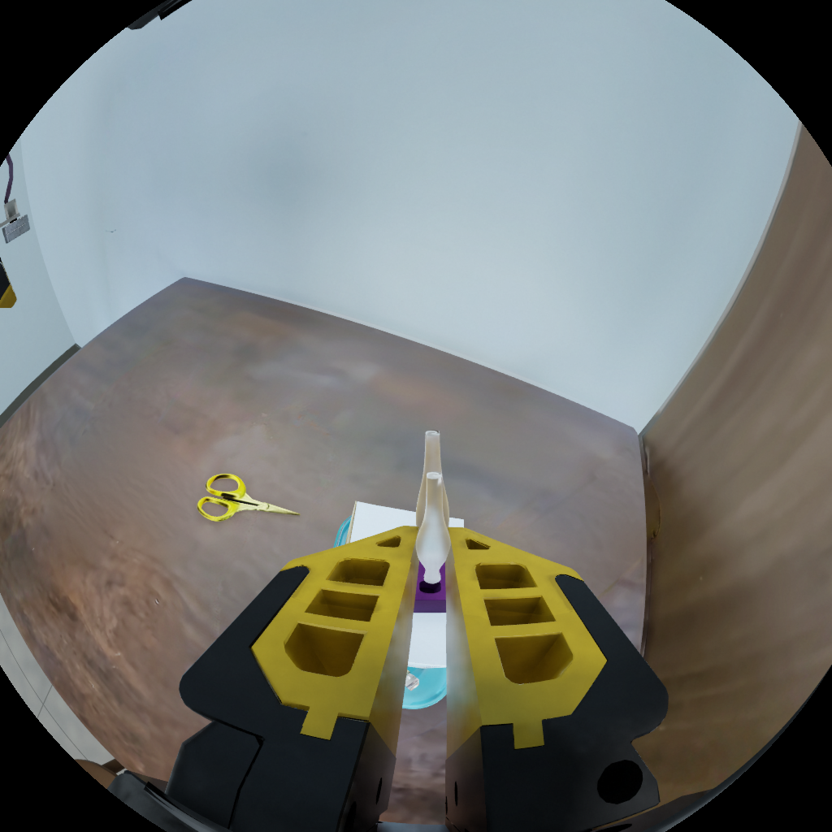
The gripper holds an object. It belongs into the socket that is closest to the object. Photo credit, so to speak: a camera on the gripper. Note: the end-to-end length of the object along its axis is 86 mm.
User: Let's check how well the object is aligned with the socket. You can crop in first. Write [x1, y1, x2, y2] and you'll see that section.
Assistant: [390, 550, 490, 650]
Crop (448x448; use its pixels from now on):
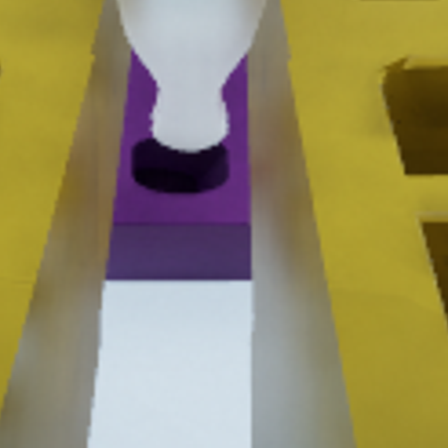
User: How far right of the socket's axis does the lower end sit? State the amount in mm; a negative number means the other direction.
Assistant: -2.4
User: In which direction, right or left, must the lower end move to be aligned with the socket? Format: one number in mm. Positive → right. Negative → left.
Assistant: 2.4
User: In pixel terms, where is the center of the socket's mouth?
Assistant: (180, 164)
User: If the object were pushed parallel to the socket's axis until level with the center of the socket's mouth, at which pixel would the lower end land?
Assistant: (155, 180)
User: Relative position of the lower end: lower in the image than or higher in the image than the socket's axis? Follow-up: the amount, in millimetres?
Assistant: 1.7 mm lower
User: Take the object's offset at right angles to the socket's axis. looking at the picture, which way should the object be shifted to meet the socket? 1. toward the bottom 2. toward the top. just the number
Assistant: 2
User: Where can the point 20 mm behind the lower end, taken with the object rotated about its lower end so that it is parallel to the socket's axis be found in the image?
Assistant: (240, 73)
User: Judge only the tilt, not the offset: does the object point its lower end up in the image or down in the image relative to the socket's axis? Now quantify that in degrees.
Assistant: 1° up
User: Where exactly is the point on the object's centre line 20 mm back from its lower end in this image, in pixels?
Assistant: (190, 76)
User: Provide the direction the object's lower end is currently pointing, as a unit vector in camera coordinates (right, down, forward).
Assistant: [0.04, 0.67, 0.74]
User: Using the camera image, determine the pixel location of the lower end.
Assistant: (189, 138)
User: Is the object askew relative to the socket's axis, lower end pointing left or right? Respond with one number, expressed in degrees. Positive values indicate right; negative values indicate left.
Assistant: 11
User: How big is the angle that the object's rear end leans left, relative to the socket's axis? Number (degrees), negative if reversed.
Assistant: 11
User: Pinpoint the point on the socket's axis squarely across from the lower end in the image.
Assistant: (216, 119)
